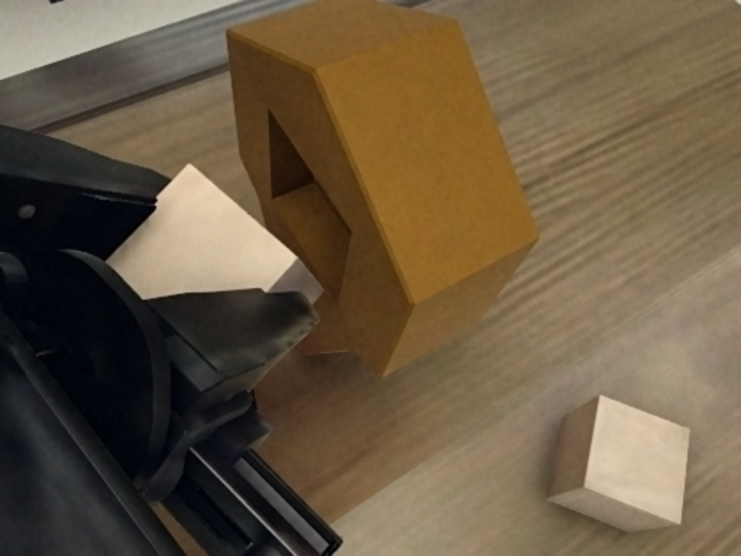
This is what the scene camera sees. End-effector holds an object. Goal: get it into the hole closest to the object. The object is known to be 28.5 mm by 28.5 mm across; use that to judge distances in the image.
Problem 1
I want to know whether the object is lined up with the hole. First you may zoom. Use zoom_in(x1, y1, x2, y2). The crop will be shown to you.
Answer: zoom_in(100, 30, 440, 370)
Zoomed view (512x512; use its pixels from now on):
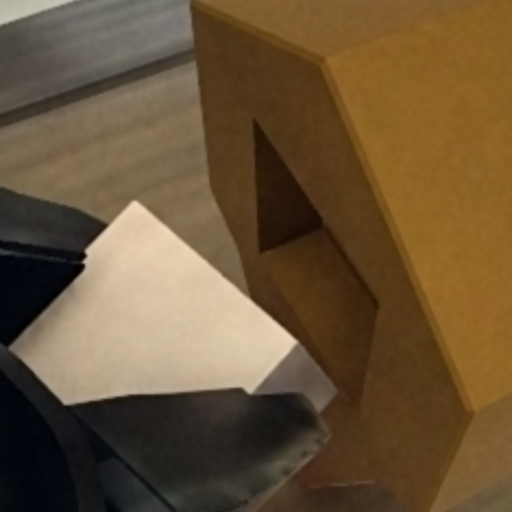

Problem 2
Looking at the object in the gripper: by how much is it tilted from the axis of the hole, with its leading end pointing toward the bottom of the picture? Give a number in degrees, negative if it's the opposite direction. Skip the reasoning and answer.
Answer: -23.1

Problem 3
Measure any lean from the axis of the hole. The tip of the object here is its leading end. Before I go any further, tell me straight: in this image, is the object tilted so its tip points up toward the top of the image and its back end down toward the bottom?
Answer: Yes

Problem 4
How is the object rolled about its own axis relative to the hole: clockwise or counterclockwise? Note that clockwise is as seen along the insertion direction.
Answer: Clockwise

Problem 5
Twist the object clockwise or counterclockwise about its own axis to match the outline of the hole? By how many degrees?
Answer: Counterclockwise, 2.8°

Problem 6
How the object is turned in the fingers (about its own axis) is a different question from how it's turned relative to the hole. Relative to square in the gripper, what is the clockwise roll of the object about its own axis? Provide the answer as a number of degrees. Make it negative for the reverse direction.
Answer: -0.2

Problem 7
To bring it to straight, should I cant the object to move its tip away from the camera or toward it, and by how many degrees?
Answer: Tip away from the camera, 9.1°

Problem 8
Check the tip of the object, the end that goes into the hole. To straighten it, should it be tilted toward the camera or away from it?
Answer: Away from it

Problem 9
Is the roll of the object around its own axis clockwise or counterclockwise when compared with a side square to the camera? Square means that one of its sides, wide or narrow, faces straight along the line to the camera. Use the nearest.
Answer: Counterclockwise

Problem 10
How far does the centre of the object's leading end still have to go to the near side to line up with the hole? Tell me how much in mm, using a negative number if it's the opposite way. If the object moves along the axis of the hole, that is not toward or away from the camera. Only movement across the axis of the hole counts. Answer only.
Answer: 0.1

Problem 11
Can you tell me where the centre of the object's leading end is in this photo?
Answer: [245, 303]

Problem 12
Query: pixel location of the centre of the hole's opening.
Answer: [309, 275]

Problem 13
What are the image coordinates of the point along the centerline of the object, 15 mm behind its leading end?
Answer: [169, 385]

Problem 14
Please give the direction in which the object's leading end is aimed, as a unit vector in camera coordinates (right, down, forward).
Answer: [0.66, -0.74, 0.11]

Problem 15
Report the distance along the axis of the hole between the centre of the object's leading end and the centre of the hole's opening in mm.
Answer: 9.8 mm

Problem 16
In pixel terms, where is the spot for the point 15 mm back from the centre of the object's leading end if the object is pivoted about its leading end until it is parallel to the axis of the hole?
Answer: [141, 349]

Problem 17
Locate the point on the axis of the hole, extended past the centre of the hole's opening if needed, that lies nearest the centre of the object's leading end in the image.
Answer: [246, 303]

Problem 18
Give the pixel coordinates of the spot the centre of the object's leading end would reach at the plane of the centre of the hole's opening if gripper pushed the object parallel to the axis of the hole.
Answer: [309, 275]
